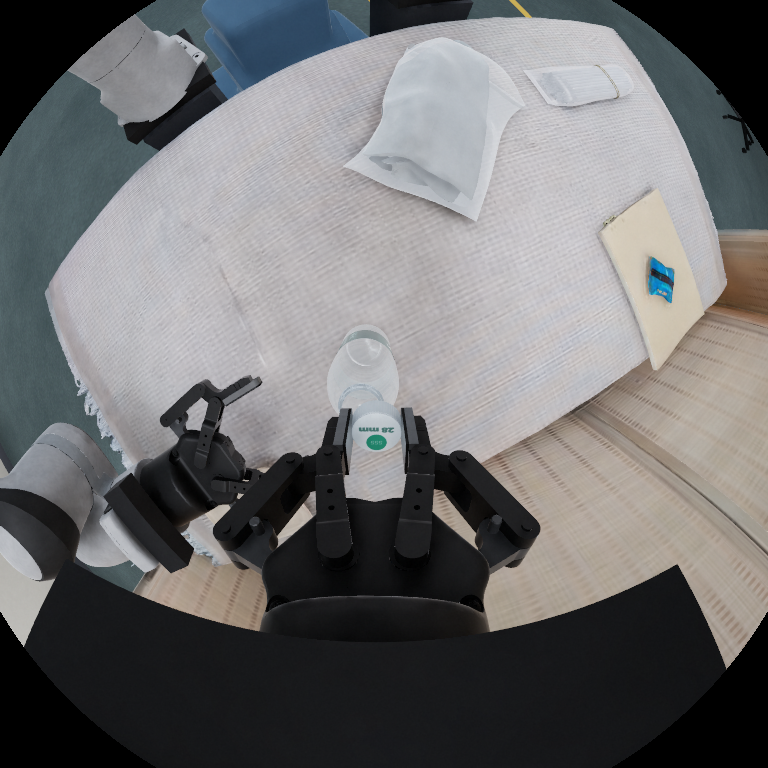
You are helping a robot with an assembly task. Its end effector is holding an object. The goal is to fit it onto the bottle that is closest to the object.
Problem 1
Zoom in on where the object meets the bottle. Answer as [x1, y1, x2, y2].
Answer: [310, 360, 440, 490]
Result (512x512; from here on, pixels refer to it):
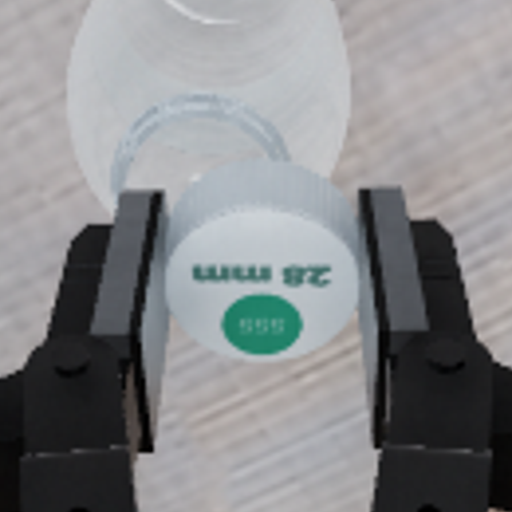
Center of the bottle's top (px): (198,218)
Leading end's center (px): (262,239)
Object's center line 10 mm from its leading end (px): (262,276)
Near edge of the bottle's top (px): (199,142)
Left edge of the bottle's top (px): (118,217)
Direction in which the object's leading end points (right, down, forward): [-0.02, -0.48, 0.88]
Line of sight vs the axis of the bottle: 23°
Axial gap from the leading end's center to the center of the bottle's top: 5 mm
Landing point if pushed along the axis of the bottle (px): (261,227)
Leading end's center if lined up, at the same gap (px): (198,229)

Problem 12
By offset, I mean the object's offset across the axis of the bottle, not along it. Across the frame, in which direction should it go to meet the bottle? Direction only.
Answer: left

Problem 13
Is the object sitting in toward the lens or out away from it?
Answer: out

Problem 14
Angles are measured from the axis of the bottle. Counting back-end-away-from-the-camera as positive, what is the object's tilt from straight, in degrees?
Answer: 12 degrees
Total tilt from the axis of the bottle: 12°
